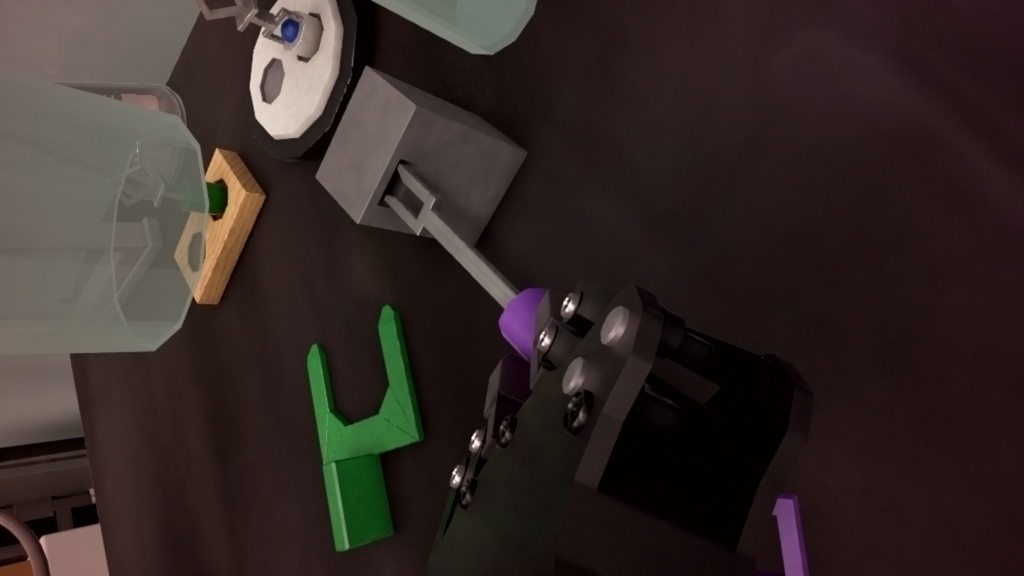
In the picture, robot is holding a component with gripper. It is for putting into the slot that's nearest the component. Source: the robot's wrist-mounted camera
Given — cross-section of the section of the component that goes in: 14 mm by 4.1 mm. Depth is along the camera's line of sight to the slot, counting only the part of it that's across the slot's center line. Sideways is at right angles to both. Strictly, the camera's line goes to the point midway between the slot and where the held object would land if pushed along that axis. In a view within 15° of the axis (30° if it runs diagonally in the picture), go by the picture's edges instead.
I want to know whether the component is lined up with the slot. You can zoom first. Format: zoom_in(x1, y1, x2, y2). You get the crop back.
zoom_in(310, 120, 500, 310)
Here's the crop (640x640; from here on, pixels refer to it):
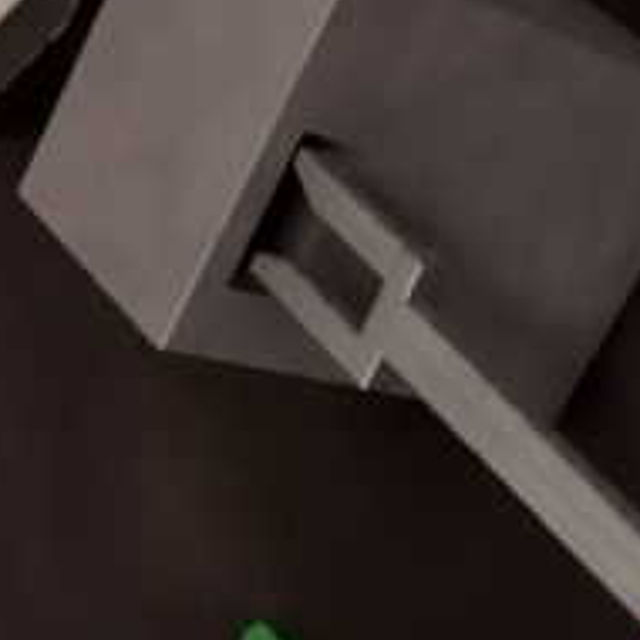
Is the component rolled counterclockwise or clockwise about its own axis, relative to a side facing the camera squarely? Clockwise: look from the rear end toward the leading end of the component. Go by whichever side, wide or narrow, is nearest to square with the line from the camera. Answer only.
counterclockwise
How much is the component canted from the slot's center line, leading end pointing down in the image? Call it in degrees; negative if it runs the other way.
-1
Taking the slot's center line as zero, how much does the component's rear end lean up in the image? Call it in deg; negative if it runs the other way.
-1
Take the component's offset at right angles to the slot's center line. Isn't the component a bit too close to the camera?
Yes
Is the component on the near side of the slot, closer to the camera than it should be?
Yes
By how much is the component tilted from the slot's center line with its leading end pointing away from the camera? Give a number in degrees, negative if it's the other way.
-1
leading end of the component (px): (289, 210)
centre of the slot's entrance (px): (294, 218)
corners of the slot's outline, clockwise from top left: (303, 130), (365, 149), (286, 302), (224, 287)
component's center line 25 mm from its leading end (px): (425, 346)
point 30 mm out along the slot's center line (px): (460, 378)
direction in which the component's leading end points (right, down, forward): [-0.61, -0.60, 0.52]
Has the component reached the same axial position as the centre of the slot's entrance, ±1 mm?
yes
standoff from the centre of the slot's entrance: 0.7 mm
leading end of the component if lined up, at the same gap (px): (298, 221)
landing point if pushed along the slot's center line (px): (286, 207)
